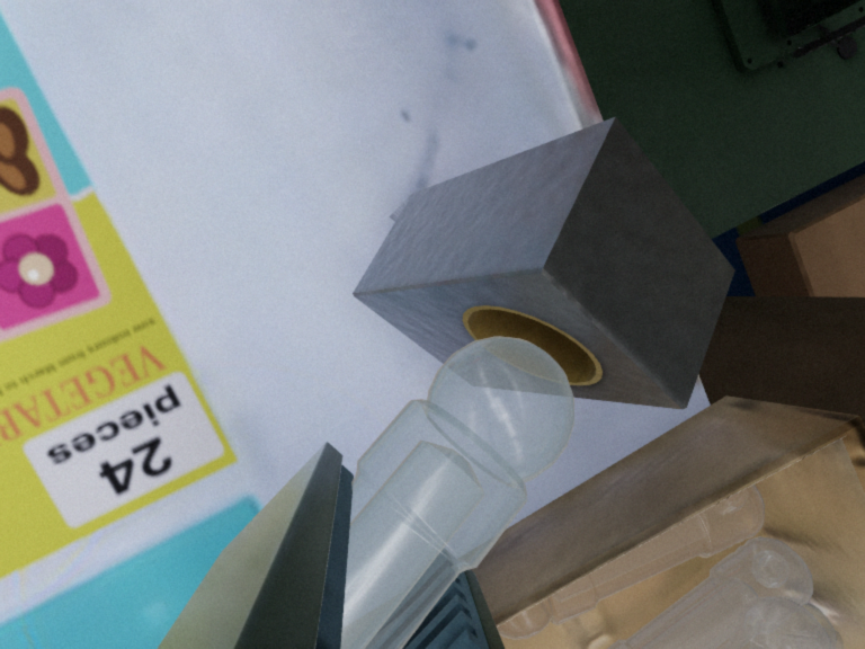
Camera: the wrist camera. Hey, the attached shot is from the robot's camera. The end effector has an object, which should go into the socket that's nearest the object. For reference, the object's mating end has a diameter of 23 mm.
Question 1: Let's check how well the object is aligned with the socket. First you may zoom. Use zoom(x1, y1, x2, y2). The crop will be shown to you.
zoom(150, 109, 690, 649)
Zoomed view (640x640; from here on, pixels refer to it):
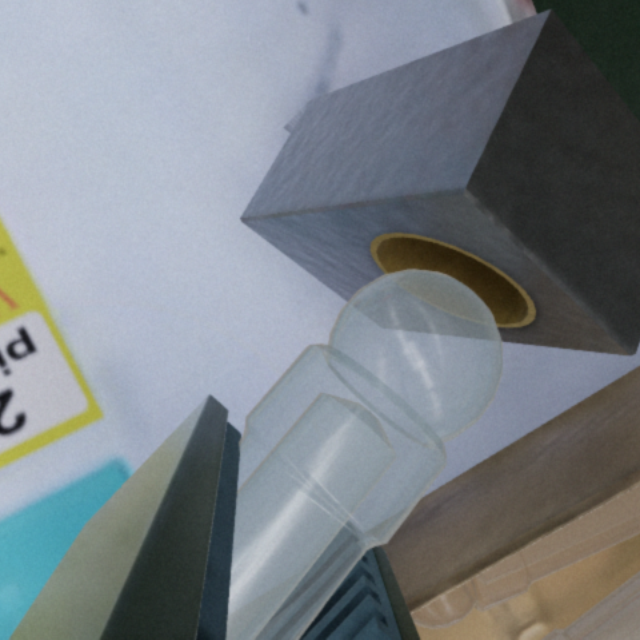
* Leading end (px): (466, 292)
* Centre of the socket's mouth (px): (449, 282)
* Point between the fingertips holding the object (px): (237, 543)
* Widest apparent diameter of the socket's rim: 164 px
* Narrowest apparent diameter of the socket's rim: 58 px
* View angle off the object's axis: 71°
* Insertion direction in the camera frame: [0.45, -0.83, 0.32]
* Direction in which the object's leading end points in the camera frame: [0.65, -0.72, 0.25]
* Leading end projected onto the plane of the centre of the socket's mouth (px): (472, 279)
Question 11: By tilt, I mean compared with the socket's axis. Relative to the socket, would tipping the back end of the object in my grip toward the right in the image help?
Yes
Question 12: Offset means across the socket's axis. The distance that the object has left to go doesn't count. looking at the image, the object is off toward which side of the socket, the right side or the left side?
the right side
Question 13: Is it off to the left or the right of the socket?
right
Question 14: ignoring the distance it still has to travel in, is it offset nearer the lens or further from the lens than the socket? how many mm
nearer the lens, 5.0 mm
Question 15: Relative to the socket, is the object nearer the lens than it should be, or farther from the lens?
Nearer
